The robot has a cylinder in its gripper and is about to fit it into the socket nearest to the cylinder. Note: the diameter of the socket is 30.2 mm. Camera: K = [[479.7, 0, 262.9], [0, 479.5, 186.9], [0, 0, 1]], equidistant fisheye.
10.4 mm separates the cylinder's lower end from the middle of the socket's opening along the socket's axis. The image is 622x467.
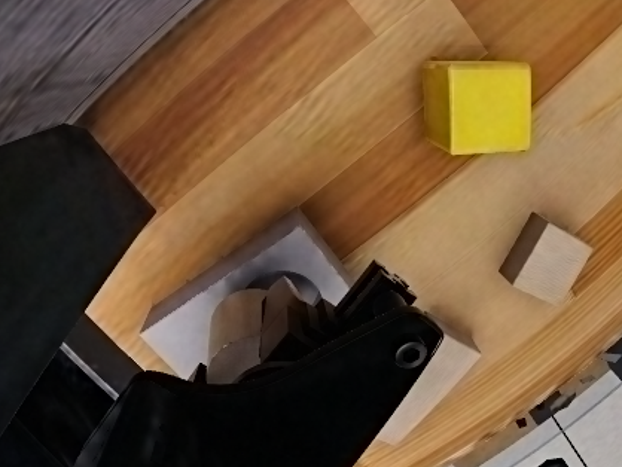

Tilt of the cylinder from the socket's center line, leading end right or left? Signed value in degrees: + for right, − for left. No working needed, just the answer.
-5
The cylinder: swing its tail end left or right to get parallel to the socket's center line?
Left
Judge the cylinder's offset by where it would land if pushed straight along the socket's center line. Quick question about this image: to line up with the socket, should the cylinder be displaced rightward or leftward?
It should be displaced rightward.
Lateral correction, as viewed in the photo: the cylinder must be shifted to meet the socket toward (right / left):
Right
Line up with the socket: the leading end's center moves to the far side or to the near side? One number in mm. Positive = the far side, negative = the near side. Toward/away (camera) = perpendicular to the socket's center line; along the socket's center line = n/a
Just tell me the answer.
-1.6
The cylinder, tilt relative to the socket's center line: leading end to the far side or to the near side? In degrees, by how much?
Far side, 1°
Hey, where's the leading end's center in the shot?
(253, 326)
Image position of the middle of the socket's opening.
(281, 308)
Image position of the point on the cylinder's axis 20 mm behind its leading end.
(255, 359)
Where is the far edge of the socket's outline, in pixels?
(279, 343)
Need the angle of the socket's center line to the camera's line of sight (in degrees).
29°
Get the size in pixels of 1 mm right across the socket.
2.8
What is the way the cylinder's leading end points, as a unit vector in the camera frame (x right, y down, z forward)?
[-0.06, -0.24, 0.97]
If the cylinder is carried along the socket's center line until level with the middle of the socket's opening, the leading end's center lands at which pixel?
(254, 311)
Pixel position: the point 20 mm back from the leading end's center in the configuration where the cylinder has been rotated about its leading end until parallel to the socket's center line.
(250, 360)
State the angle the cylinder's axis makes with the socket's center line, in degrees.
5°
